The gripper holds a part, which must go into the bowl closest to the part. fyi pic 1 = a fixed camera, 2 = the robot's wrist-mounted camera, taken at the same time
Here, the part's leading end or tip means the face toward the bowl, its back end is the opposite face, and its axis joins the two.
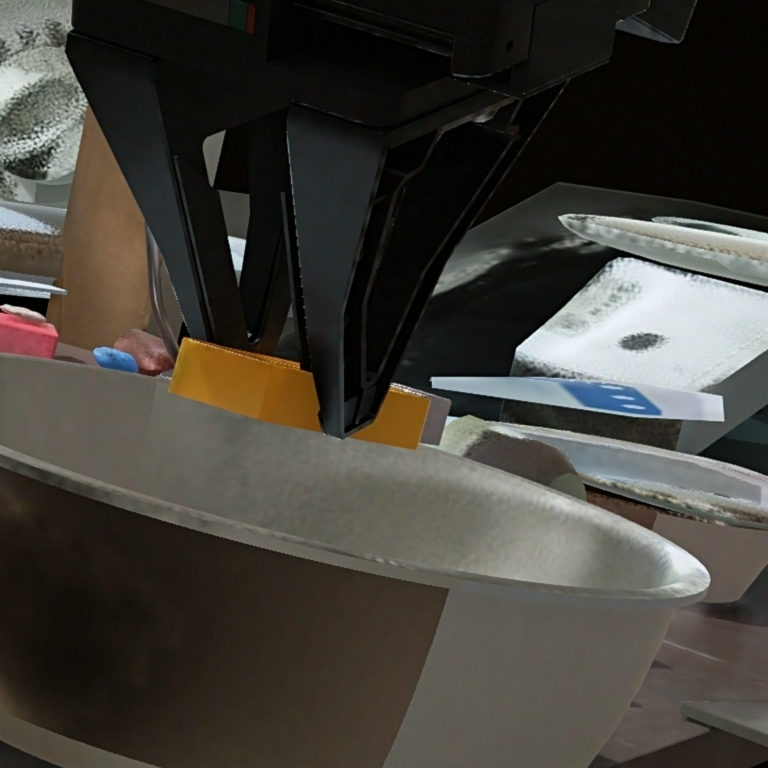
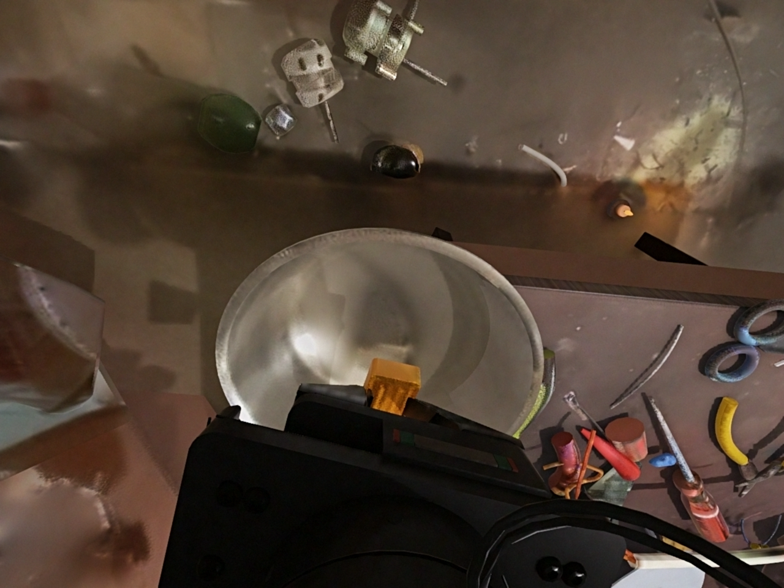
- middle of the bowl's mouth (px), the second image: (378, 383)
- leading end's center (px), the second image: (375, 415)
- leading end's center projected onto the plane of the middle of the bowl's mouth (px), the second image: (376, 405)
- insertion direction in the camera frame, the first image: [-0.24, 0.96, 0.11]
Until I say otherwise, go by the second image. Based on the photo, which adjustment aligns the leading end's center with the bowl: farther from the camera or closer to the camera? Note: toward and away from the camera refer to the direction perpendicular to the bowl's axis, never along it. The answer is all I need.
closer
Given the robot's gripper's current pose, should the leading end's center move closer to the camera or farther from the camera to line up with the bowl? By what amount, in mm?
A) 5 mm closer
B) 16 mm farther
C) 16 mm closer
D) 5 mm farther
C
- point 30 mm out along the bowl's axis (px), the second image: (374, 428)
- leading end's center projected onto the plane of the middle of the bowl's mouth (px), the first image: (313, 462)
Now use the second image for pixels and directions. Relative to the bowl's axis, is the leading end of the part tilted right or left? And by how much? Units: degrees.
0°
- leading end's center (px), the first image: (321, 426)
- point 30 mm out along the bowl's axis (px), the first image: (321, 318)
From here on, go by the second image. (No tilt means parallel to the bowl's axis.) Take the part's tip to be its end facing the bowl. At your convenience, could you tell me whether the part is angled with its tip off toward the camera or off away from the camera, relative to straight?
Toward
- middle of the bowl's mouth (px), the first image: (285, 467)
